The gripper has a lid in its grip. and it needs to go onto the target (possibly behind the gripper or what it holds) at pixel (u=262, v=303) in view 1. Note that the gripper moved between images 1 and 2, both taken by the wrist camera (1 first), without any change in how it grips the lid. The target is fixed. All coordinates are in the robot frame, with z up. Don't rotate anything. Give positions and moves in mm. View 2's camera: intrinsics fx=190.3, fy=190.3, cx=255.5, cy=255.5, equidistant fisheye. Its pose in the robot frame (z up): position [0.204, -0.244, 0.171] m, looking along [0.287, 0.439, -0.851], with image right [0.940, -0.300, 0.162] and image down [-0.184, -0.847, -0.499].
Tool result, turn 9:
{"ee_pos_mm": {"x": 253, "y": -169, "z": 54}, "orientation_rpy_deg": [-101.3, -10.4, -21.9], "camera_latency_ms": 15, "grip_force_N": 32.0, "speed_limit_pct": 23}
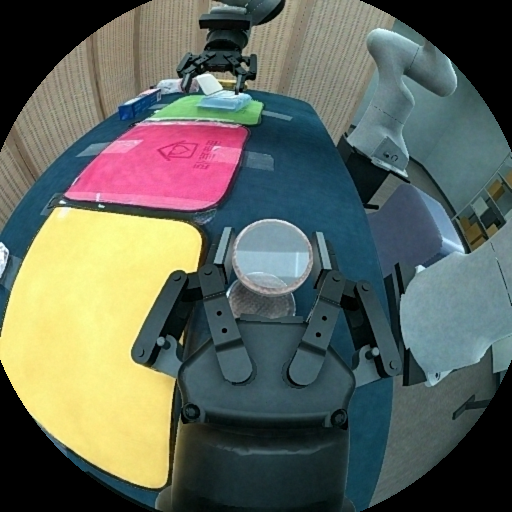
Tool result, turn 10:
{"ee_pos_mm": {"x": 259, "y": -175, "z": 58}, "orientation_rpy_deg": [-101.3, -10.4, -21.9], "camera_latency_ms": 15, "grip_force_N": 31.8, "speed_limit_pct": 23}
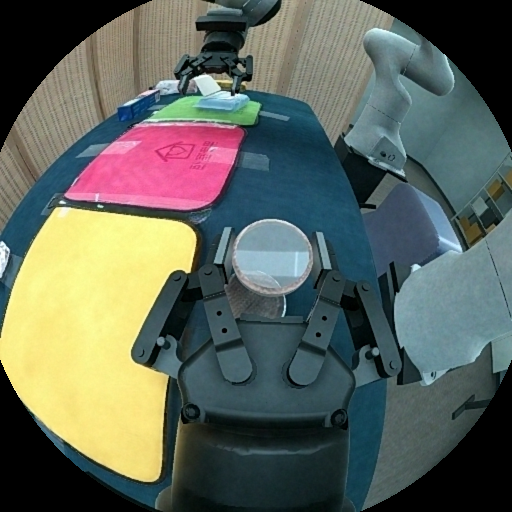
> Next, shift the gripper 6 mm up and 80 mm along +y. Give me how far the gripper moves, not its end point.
{"x": 0, "y": 80, "z": 6}

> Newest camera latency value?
15 ms

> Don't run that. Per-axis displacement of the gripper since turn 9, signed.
{"x": 6, "y": -6, "z": 4}
